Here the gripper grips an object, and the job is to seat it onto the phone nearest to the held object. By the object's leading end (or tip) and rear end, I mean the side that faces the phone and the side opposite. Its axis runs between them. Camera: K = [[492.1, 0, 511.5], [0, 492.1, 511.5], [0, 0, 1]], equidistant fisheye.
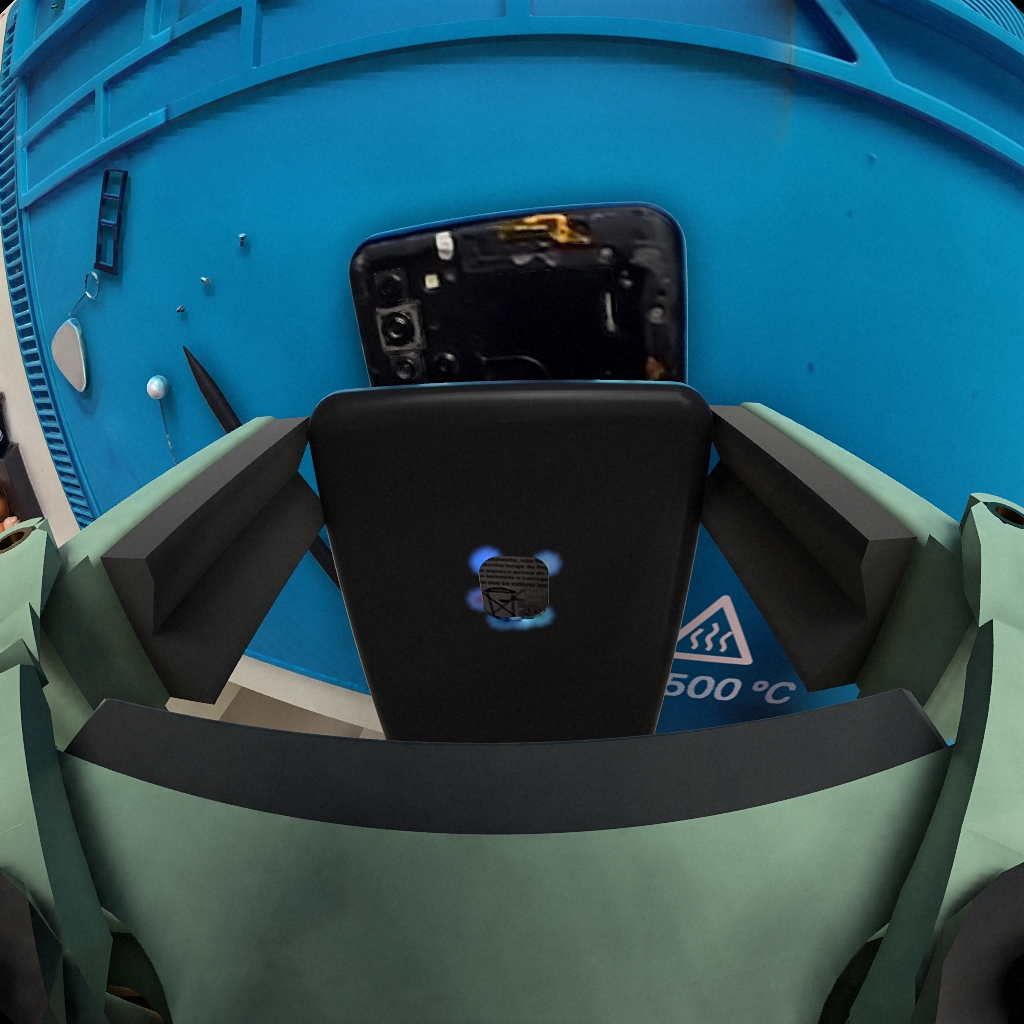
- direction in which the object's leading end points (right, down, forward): [0.01, -0.44, 0.90]
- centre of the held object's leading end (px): (519, 711)
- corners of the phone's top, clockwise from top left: (345, 247), (672, 208), (647, 725), (459, 708)
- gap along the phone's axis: 32.6 mm
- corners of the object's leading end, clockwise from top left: (304, 392), (714, 380), (623, 839), (425, 842)
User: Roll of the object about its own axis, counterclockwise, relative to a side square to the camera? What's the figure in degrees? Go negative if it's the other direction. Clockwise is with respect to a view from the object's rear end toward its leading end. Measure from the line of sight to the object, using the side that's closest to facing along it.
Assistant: 1
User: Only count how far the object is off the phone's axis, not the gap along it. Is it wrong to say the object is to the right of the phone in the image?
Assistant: No
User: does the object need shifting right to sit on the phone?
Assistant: no
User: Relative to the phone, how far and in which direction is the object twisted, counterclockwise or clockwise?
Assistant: It's twisted 4° clockwise.
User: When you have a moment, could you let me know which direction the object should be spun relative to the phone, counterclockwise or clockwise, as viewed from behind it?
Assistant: Counterclockwise
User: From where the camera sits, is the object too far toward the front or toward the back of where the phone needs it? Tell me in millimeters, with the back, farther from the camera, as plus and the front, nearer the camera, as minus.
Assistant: +26.9 mm
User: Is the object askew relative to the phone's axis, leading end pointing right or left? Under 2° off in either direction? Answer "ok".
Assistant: left
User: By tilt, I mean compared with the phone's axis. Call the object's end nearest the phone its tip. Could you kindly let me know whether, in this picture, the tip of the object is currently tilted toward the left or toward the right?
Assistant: The tip is tilted toward the left.
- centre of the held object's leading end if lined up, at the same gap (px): (504, 634)
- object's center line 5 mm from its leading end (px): (519, 726)
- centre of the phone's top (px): (532, 544)
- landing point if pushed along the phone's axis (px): (542, 621)
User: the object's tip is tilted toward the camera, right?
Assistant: no
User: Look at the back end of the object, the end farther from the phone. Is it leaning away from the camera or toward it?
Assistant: Toward it
